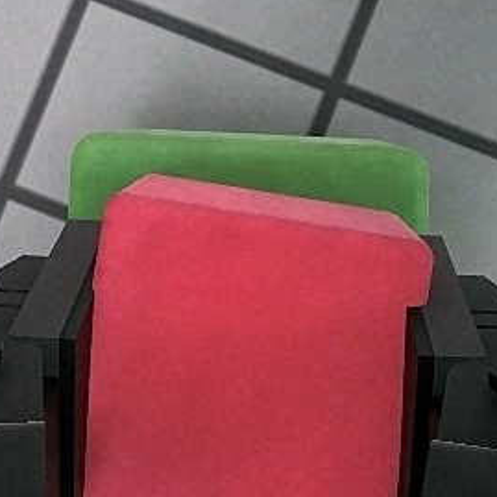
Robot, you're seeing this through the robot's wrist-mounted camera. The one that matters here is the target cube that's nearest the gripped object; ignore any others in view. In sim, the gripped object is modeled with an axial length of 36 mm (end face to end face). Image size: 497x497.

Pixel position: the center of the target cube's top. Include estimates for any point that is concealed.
(242, 320)
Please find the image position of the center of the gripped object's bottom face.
(250, 326)
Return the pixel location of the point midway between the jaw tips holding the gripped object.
(250, 321)
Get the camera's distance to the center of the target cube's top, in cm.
17.5 cm
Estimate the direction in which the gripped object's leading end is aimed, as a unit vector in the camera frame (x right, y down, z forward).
[0.00, 0.03, 1.00]
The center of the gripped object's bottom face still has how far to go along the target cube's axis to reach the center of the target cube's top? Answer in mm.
Hard to tell from nearly end-on: about 0 to 7 mm. A look from the side would settle it.
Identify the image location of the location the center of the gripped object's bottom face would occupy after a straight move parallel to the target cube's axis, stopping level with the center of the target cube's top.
(250, 322)
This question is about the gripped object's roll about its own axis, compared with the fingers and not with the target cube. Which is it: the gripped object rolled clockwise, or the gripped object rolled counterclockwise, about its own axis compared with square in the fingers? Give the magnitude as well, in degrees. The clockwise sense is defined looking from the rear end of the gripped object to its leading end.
Clockwise, 7 degrees
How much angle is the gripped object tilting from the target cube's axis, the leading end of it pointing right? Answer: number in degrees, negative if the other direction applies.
0
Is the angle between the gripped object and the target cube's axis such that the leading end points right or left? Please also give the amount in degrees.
0 degrees
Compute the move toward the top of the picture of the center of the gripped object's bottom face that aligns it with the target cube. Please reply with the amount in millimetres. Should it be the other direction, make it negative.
0
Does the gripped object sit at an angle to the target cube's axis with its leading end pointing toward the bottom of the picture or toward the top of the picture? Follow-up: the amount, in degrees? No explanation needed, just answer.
Up, 1 degree
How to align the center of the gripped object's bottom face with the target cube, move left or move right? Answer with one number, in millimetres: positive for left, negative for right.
1
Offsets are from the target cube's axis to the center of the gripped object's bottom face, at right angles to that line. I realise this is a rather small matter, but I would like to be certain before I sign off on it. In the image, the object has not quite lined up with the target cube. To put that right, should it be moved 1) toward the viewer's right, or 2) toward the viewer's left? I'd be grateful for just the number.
2
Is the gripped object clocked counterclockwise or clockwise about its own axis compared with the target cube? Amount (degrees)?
Clockwise, 6 degrees
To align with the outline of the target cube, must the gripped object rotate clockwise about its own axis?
No
